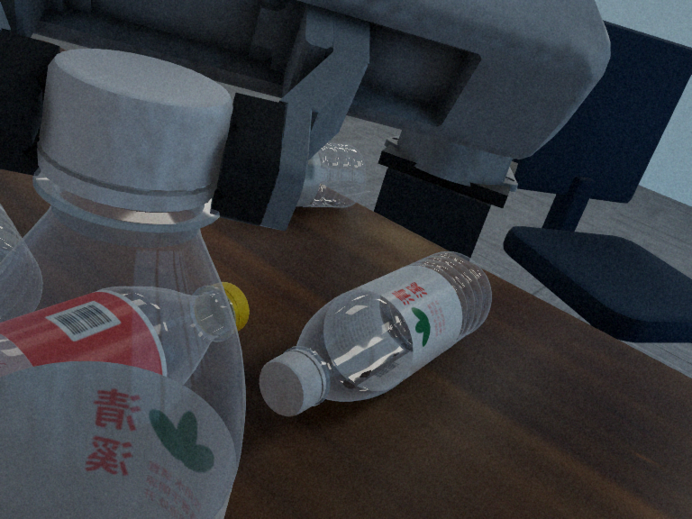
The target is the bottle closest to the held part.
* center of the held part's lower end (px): (130, 173)
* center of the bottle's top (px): (133, 181)
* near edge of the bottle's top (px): (128, 219)
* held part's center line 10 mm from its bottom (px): (139, 121)
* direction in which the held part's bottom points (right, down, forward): [-0.28, 0.87, 0.42]
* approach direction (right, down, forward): [-0.27, 0.87, 0.41]
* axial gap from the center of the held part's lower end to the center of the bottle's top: 1.3 mm
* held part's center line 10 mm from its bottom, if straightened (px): (138, 121)
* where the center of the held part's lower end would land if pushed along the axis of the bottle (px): (129, 180)
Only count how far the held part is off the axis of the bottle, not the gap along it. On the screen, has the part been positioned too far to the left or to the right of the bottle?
It has been positioned too far to the left.
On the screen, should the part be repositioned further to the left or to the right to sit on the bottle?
It should be repositioned further to the right.
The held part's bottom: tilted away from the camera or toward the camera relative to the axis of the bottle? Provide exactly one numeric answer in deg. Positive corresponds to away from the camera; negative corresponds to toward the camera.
1
